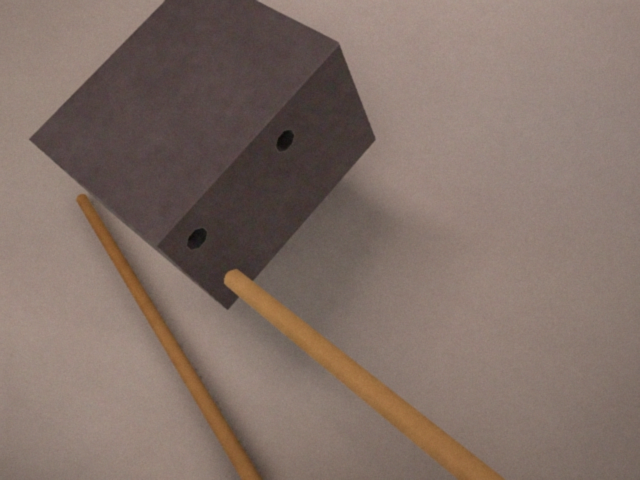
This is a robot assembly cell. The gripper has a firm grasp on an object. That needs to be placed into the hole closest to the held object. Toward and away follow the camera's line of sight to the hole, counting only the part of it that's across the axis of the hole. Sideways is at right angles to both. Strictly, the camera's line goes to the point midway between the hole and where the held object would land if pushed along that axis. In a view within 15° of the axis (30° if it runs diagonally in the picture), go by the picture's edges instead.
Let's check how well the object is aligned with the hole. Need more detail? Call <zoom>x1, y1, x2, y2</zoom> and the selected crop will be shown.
<zoom>140, 200, 330, 390</zoom>
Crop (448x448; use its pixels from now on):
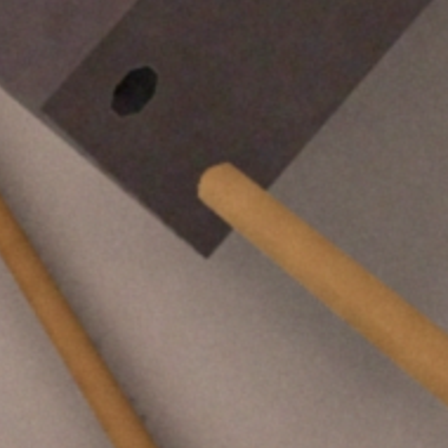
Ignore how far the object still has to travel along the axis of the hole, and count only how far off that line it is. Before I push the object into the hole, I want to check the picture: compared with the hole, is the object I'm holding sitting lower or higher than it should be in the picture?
lower
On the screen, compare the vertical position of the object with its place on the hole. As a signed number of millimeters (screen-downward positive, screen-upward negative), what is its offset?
+2.0 mm
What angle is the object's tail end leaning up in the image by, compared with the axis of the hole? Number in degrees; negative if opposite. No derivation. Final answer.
0
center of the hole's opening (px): [134, 91]
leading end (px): [210, 177]
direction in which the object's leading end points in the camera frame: [-0.72, -0.51, 0.47]
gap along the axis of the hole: 1.34 cm
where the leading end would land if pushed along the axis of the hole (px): [125, 108]
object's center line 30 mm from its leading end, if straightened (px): [425, 351]
